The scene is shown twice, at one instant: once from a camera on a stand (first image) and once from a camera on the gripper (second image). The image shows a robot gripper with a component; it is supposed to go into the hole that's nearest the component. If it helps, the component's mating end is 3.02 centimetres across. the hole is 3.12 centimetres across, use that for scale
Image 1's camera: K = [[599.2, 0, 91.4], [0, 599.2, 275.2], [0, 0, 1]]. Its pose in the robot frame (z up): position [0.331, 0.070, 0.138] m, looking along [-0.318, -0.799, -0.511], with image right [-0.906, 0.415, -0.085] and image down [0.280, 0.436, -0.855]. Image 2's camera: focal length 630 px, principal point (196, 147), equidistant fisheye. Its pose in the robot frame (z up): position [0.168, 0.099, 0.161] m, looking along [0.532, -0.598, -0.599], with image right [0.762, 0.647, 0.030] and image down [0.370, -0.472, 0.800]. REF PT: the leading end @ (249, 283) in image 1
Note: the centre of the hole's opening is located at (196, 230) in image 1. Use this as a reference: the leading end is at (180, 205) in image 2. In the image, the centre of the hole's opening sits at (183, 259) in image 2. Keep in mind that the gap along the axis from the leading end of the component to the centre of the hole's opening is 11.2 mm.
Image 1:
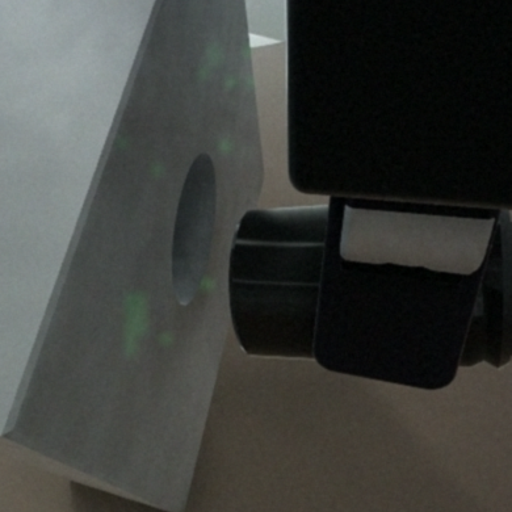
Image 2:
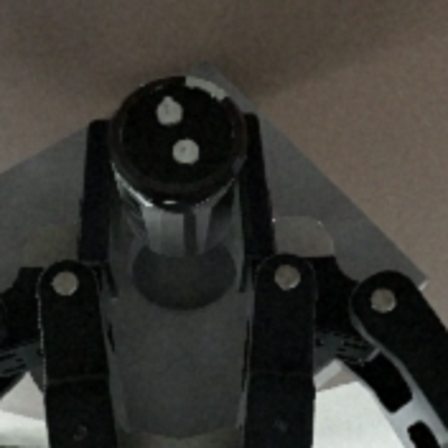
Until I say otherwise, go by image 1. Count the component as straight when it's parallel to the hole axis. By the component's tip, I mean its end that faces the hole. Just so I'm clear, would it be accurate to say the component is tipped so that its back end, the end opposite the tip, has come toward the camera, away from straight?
Yes

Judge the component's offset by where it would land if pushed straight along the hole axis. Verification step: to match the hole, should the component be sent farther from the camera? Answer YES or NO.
NO

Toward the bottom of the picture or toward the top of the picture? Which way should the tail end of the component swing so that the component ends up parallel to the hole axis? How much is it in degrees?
9.3 deg down

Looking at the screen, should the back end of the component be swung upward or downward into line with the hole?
downward
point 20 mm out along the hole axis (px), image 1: (297, 242)
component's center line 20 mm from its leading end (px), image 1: (353, 282)
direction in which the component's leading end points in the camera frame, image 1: [-0.87, 0.01, 0.50]
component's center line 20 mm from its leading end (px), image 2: (179, 177)
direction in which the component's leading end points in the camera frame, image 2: [-0.01, 0.44, 0.90]
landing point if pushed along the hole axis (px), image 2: (181, 225)
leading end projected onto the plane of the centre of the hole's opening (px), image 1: (196, 275)

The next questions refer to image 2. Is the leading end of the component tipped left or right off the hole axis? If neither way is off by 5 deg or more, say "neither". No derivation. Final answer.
neither

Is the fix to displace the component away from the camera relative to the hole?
No
